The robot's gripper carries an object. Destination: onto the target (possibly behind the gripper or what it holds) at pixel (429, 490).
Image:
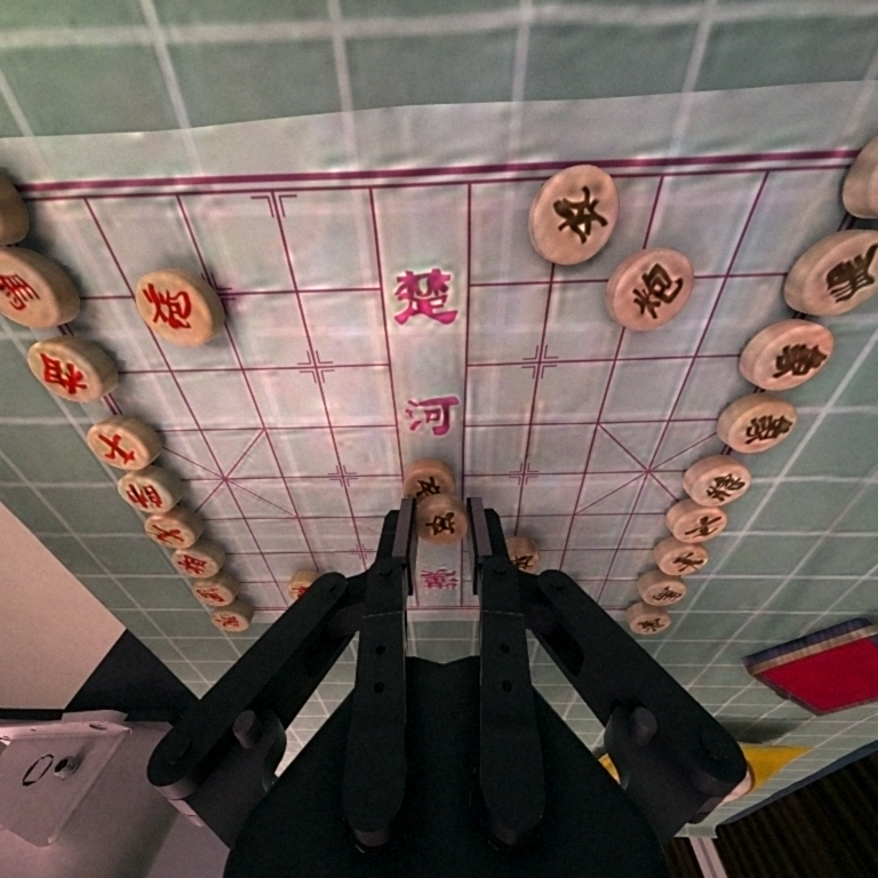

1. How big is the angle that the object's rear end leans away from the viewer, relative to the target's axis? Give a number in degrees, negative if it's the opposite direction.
-5

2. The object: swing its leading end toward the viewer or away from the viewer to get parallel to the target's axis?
Toward

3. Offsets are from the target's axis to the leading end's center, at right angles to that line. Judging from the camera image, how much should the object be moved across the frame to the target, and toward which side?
6.4 mm toward the left

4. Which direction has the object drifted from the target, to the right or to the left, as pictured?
It has drifted to the right.

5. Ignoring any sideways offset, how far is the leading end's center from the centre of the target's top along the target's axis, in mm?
3.0 mm

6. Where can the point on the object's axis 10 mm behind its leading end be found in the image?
(442, 527)

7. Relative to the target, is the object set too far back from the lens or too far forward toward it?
Too far back from the lens, 11.5 mm.

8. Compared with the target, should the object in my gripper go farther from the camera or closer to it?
It should go closer to the camera.

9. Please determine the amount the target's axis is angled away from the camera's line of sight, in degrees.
42

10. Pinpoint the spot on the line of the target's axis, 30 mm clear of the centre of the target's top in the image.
(426, 541)

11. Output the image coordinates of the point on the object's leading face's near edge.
(442, 491)

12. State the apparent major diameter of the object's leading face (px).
52

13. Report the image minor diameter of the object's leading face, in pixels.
40

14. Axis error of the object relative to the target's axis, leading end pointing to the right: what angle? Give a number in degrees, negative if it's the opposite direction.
0

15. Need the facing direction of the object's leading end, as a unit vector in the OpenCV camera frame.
[0.01, -0.47, 0.88]

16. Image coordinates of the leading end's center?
(442, 512)

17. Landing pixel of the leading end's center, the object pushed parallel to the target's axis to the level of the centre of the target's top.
(442, 508)
